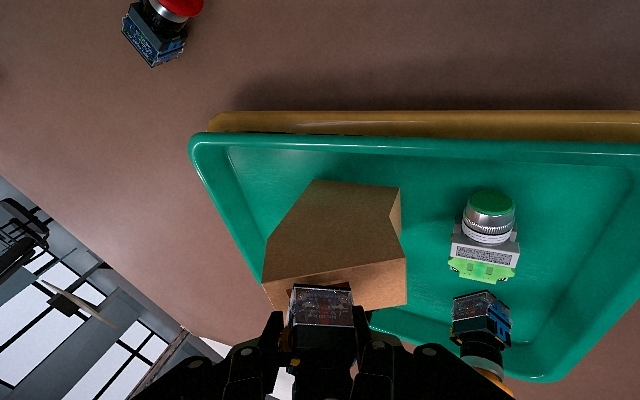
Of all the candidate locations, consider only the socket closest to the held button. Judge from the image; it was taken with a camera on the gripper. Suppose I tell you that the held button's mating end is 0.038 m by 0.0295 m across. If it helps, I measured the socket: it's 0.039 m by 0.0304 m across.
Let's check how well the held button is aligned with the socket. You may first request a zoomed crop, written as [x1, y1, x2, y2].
[210, 180, 430, 400]
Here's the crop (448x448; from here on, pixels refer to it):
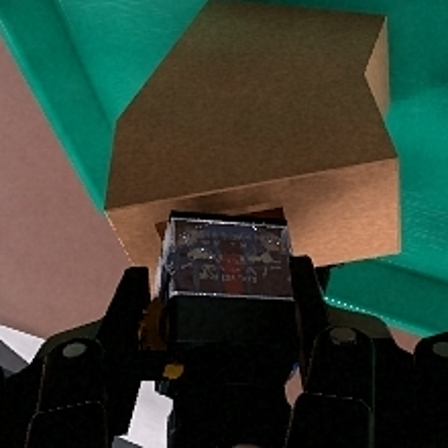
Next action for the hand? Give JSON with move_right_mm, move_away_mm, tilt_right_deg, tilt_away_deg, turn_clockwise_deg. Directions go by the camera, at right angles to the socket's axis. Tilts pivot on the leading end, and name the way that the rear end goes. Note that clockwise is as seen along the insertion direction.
{"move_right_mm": 2.1, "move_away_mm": 5.1, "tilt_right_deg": 0, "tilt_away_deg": 0, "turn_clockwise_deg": -23}
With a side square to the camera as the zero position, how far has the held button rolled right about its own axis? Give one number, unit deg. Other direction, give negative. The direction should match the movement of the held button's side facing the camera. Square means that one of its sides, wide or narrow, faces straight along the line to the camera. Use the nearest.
13
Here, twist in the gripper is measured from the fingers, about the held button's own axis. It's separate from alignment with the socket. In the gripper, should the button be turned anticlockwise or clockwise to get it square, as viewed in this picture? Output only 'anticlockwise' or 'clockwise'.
anticlockwise
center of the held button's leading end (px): [220, 243]
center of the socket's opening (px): [226, 241]
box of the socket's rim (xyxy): [153, 200, 293, 277]
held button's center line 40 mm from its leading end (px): [228, 387]
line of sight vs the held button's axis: 56°
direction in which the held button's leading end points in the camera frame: [-0.06, -0.58, 0.81]
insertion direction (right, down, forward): [-0.06, -0.58, 0.81]
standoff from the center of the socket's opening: 0.004 m
